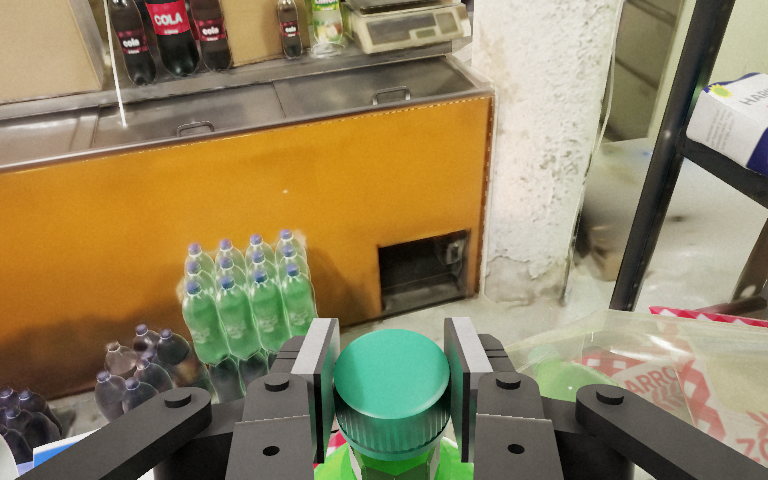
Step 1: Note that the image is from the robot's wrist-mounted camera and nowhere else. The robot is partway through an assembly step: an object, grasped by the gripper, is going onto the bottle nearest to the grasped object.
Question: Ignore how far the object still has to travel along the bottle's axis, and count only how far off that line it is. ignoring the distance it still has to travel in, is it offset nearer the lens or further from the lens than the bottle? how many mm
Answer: further from the lens, 1.5 mm
